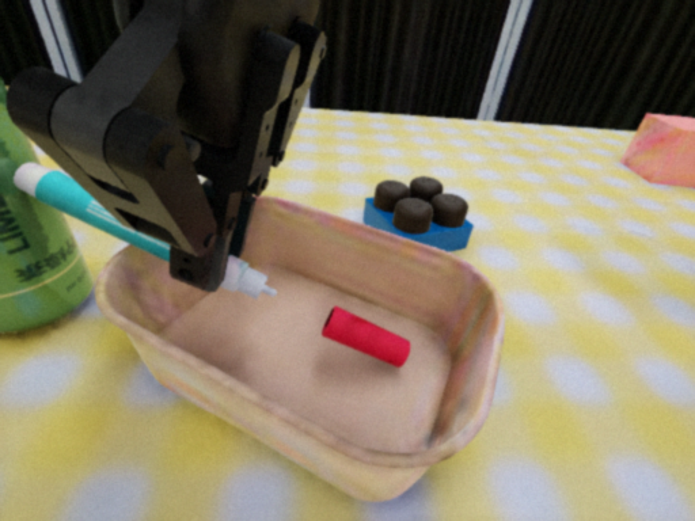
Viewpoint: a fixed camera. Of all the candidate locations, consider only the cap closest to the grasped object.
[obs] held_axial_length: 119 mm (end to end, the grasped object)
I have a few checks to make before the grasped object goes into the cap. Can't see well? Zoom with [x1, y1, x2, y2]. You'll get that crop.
[190, 230, 360, 400]
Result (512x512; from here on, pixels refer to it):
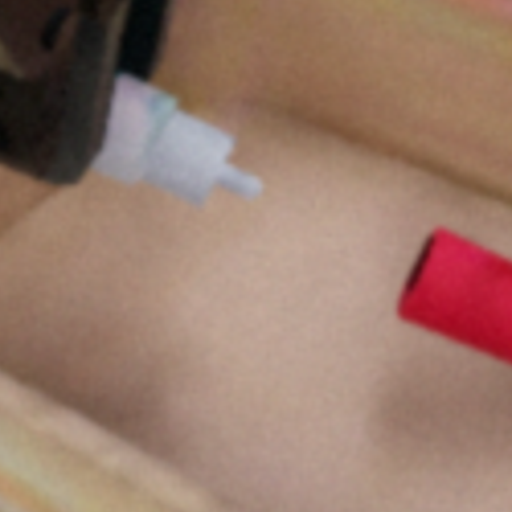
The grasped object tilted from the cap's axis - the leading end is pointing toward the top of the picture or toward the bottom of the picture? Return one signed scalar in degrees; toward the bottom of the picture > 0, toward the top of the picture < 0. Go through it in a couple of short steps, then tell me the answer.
Leading end at (261, 193)
20 mm back along its center line: (145, 137)
If it were straight, that would be at (144, 139)
The difference has a component of 2.3 px toward the top of the picture
At about 6.46 px/mm, that's 2.3 / 6.46 = 0.4 mm
Its tail end leans asin(0.4 / 20) = 1° that way, so its leading end points toward the bottom of the picture
Final answer: +1
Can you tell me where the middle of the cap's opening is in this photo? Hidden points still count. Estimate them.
(417, 271)
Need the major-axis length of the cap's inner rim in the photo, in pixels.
84
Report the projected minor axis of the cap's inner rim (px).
11
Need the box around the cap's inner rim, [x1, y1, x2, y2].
[398, 233, 435, 310]
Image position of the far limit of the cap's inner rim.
(412, 268)
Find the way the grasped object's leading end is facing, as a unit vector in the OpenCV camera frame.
[0.88, 0.45, 0.14]
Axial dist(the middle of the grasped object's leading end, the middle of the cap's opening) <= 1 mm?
no
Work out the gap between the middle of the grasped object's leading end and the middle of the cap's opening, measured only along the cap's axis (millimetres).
28.2
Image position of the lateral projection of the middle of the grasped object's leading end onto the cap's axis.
(258, 198)
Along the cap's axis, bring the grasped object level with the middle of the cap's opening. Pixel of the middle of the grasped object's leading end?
(420, 266)
